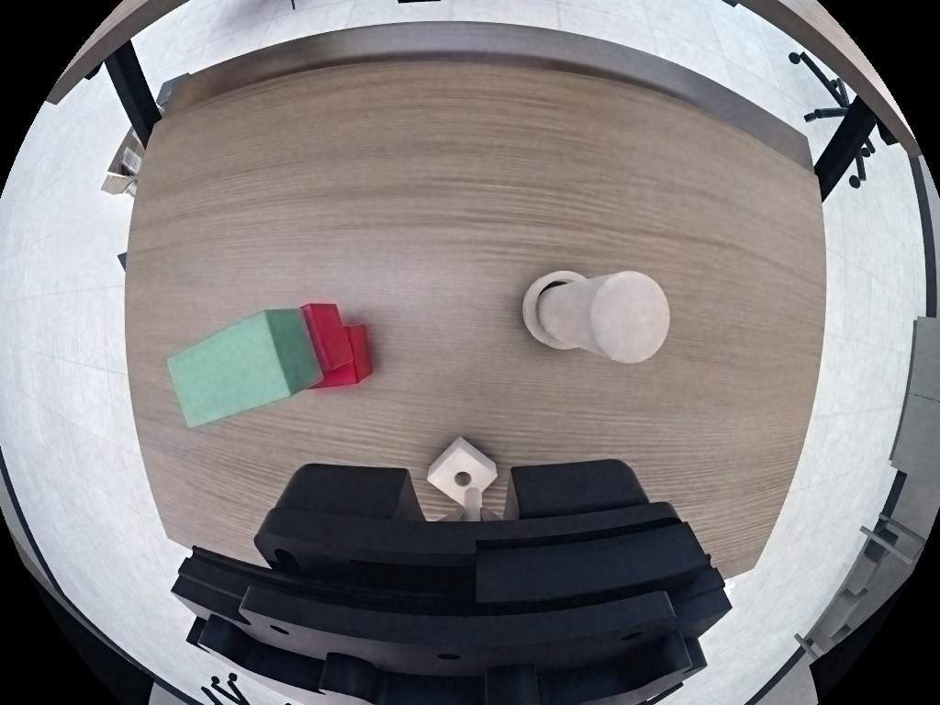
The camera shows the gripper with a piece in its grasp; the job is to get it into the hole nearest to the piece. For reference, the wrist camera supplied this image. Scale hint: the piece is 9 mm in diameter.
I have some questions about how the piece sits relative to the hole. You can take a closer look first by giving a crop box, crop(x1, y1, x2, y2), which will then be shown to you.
crop(420, 450, 520, 550)
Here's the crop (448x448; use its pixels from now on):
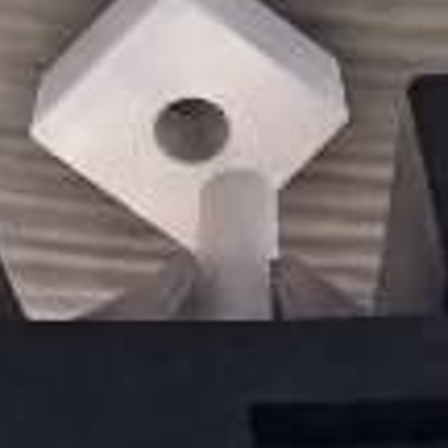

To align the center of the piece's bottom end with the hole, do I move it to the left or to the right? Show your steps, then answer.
Leading end at (237, 200), hole at (192, 132)
Gap along the axis ≈ 16.6 mm
Pushed straight in, it lands at (236, 134)
Its miss has a component of 44.1 px to the right
Scale that way ≈ 7.95 px/mm
Offset = 44.1 / 7.95 = 5.5 mm
Final answer: left

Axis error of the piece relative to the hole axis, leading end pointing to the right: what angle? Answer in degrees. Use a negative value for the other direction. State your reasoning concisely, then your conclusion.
Leading end at (237, 200)
20 mm back along its center line: (236, 278)
If it were straight, that would be at (239, 296)
The difference has a component of 3.4 px to the left
At about 9.6 px/mm, that's 3.4 / 9.6 = 0.4 mm
Its back end leans asin(0.4 / 20) = 1° that way, so its leading end points to the right
Final answer: 1

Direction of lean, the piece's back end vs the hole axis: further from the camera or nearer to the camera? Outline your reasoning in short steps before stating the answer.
If it were straight, the piece would be seen about 31° from end-on
It's seen about 25° from end-on
Its back end leans 31 - 25 = 6° nearer to the camera, so its leading end points further from the camera
Final answer: nearer
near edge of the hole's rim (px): (192, 99)
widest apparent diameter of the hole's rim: 75 px
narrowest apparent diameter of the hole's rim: 63 px
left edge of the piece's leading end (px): (198, 200)
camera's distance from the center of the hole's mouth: 19.8 cm
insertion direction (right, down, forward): [0.00, -0.13, 0.99]
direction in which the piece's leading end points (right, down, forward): [0.02, -0.02, 1.00]
